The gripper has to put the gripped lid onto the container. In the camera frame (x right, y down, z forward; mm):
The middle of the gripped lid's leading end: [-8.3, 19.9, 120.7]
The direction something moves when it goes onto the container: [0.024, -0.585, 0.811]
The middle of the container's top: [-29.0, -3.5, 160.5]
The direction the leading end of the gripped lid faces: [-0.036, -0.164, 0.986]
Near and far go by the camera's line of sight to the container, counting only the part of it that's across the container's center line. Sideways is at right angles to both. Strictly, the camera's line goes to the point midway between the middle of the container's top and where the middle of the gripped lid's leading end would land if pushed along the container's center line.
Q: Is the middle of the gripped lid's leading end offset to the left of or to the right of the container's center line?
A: Right

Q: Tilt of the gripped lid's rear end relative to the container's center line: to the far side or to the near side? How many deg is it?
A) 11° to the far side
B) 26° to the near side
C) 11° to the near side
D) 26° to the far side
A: B

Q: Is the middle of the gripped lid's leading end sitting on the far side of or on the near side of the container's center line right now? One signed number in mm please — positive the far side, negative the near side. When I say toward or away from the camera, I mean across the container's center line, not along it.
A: -9
